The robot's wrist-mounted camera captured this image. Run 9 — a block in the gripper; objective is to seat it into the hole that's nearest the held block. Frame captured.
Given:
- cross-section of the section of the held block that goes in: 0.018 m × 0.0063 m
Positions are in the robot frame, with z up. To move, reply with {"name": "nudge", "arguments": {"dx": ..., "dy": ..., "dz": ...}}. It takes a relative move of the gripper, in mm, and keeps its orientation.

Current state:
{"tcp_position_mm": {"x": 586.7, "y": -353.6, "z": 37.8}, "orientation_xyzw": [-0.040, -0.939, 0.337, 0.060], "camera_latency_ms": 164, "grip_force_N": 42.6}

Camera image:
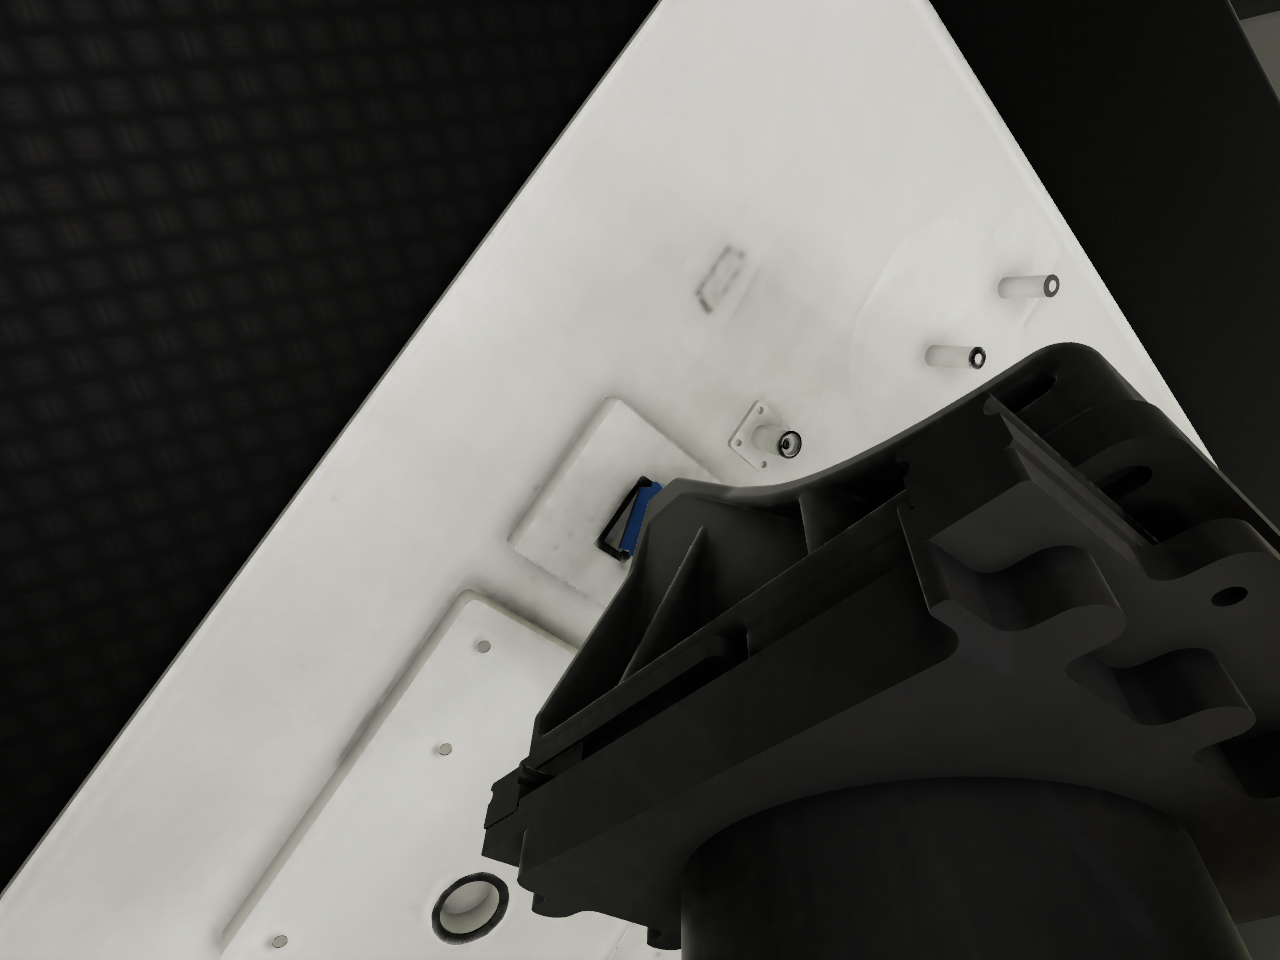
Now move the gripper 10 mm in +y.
{"name": "nudge", "arguments": {"dx": 0.0, "dy": 10.0, "dz": 0.0}}
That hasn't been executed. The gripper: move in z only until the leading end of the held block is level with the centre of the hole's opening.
{"name": "nudge", "arguments": {"dx": 0.0, "dy": 0.0, "dz": -4.5}}
